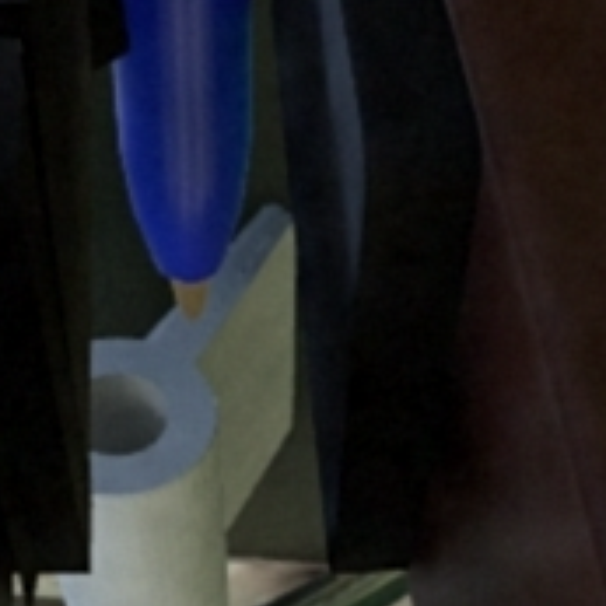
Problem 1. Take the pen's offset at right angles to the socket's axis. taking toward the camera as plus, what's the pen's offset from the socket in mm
+6 mm

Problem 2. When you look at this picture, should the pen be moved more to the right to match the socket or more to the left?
left

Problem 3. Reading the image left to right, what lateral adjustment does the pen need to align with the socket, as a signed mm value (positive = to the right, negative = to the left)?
-7 mm

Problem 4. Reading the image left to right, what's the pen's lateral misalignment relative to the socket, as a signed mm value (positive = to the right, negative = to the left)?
+7 mm
